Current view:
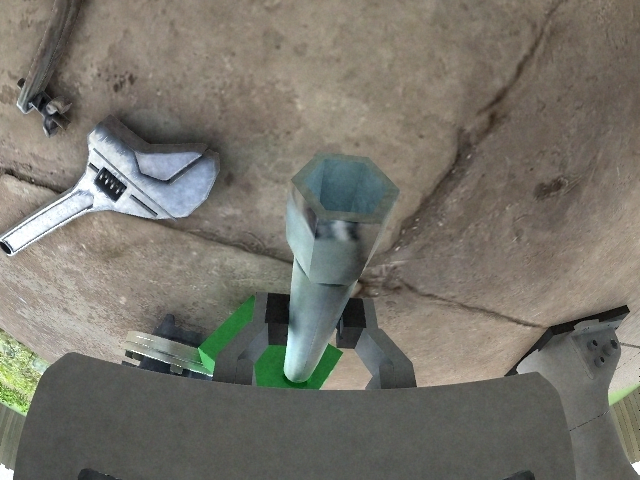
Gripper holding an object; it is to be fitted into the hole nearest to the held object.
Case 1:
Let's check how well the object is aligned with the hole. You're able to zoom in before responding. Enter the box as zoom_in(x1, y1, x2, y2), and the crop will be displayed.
zoom_in(260, 310, 370, 420)
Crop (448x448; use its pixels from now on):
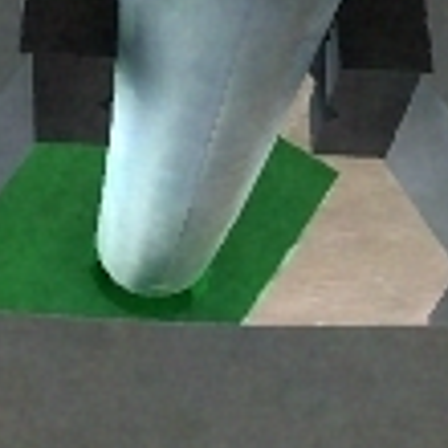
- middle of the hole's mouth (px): [150, 261]
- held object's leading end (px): [154, 240]
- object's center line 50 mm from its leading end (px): [174, 168]
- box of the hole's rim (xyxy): [89, 207, 210, 317]
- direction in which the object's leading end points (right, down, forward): [-0.12, 0.59, 0.80]
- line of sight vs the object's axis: 13°
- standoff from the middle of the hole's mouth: 6 mm
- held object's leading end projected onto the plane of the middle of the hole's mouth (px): [150, 252]
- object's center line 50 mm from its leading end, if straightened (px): [196, 113]
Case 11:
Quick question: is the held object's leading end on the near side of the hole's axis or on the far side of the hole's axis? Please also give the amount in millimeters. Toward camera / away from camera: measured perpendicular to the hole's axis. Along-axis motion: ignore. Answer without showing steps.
far side, 2 mm
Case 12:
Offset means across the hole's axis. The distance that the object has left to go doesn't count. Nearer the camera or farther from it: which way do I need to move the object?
Nearer the camera.
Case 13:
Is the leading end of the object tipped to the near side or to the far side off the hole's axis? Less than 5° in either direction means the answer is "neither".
far side
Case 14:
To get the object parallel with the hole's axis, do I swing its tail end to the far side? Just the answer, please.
yes
